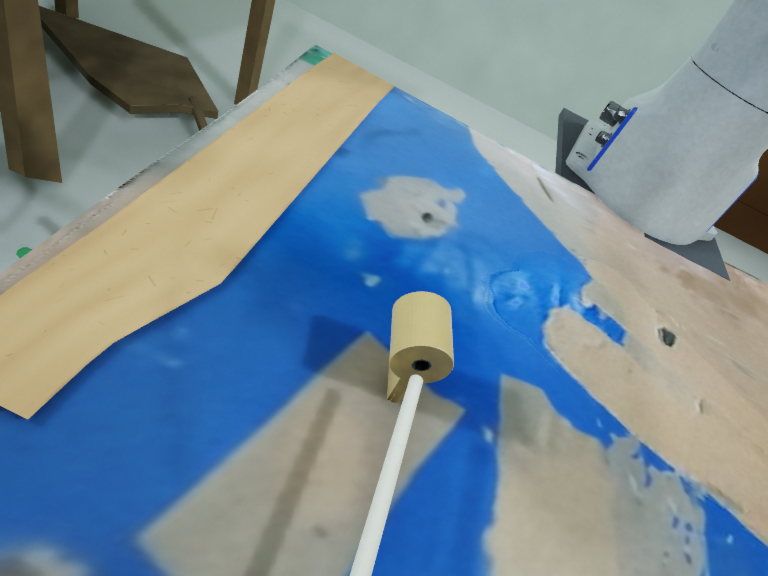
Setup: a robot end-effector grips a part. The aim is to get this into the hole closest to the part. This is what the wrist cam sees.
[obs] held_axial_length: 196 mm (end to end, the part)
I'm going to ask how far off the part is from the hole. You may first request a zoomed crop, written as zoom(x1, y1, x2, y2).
zoom(370, 360, 470, 460)
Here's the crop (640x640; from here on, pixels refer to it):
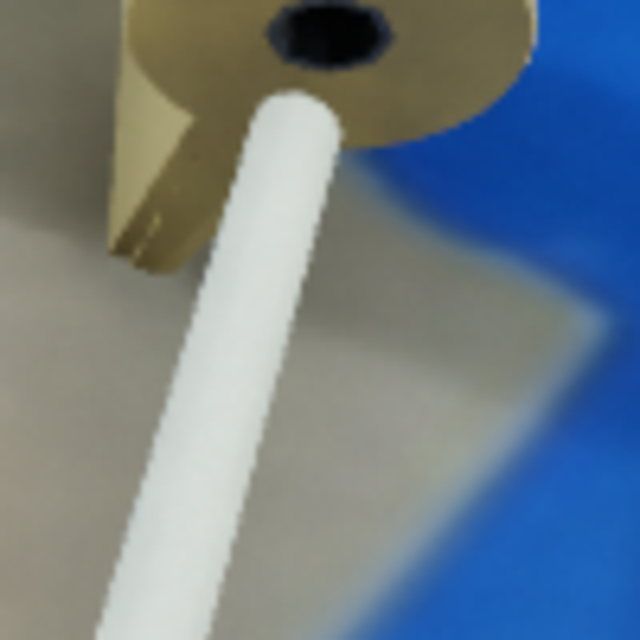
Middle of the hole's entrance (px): (329, 35)
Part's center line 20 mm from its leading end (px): (239, 329)
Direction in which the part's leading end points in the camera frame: [0.26, -0.63, 0.73]

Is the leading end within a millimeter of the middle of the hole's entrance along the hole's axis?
No
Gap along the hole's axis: 7.2 mm
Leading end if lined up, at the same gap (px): (329, 114)
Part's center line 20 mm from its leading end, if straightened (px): (298, 350)
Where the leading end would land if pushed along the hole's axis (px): (301, 34)

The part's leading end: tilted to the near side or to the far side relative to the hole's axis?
Far side

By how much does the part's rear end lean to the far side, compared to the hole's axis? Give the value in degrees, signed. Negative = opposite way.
-5

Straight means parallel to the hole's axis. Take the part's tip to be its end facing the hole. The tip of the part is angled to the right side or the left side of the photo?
It is angled to the right side.

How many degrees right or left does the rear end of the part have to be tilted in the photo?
12° right.
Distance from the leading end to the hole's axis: 2.1 mm
